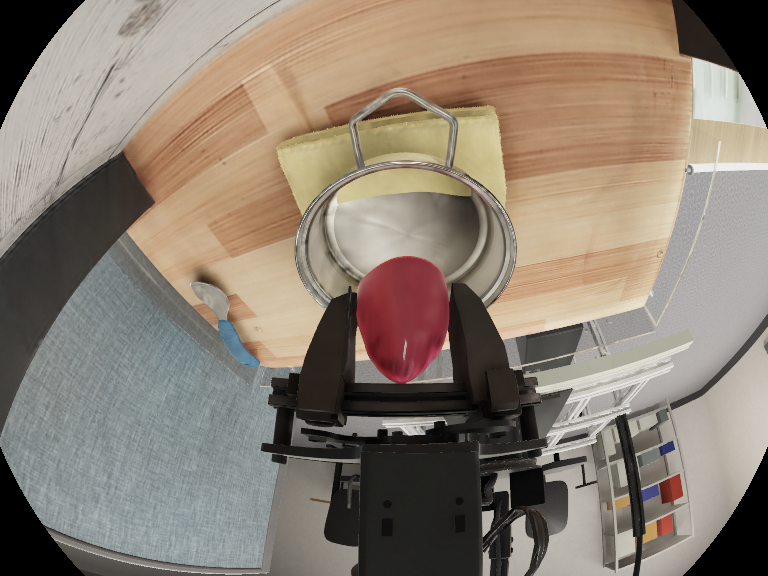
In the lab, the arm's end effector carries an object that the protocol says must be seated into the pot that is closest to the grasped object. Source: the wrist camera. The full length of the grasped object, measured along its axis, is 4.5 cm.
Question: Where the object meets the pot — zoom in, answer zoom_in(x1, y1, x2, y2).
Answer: zoom_in(240, 120, 600, 480)
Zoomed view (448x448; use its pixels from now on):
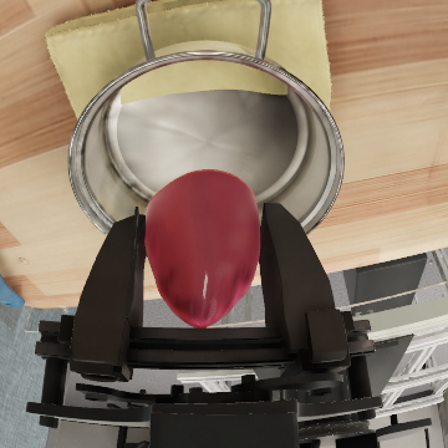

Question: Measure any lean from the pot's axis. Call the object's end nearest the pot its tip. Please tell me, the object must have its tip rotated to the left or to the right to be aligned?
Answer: To the right.

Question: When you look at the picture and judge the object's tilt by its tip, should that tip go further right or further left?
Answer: The tip should go further right.

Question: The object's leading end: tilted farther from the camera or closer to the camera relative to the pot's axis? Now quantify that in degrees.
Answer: 7° closer

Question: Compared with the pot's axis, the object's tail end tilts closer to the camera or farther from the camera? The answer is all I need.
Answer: Farther

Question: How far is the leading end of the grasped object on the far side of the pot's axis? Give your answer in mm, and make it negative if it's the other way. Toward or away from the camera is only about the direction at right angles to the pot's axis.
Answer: 7.5

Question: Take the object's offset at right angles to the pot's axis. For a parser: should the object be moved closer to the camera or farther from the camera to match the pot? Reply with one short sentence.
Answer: It should be moved closer to the camera.
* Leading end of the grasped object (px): [203, 210]
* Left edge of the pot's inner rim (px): [71, 183]
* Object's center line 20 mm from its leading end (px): [204, 258]
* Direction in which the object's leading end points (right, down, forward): [0.01, -0.80, 0.60]
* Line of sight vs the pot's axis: 42°
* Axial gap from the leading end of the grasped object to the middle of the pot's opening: 3.9 mm
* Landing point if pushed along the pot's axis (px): [203, 202]
